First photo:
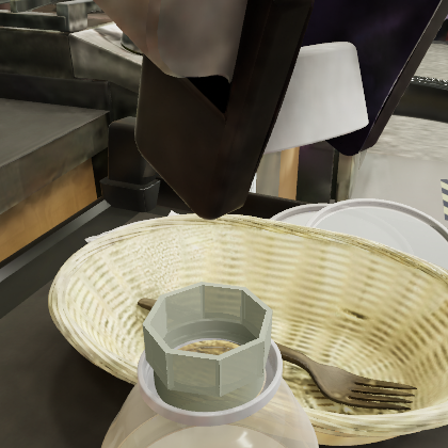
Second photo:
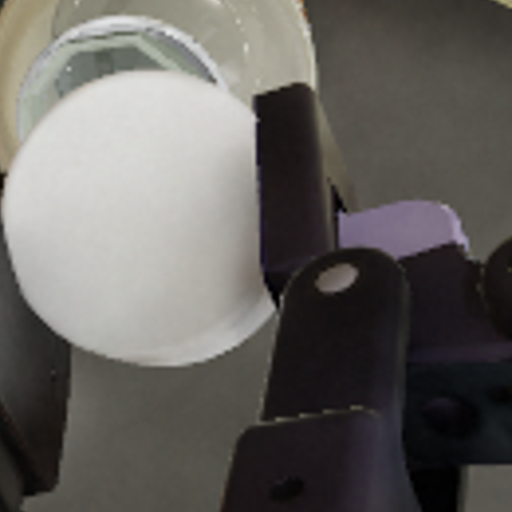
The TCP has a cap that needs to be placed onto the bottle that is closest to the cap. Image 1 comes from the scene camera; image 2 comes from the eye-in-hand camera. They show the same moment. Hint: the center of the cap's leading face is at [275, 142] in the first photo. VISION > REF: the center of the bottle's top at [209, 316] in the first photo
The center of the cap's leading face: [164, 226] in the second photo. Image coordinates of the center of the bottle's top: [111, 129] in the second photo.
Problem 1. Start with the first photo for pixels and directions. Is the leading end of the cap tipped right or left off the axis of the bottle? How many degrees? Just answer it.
Right, 13°
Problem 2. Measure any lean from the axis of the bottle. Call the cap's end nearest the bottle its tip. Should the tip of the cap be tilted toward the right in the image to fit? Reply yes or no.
no
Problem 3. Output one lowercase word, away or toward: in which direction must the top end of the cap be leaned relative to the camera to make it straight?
toward
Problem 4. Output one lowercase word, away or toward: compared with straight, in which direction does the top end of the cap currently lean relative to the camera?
away
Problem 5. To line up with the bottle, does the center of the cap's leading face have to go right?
No
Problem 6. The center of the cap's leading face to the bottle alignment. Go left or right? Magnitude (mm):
Left, 13 mm
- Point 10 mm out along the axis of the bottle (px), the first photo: [207, 278]
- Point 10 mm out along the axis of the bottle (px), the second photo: [102, 139]
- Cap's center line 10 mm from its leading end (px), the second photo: [147, 215]
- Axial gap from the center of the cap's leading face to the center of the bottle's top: 40 mm
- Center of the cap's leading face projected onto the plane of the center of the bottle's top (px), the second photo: [190, 171]
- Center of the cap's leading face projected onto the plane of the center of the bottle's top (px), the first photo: [267, 318]
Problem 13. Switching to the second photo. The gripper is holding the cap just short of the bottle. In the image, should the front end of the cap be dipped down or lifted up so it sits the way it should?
up
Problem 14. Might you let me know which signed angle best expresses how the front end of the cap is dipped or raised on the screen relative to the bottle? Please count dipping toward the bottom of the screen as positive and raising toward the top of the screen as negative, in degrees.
+19°
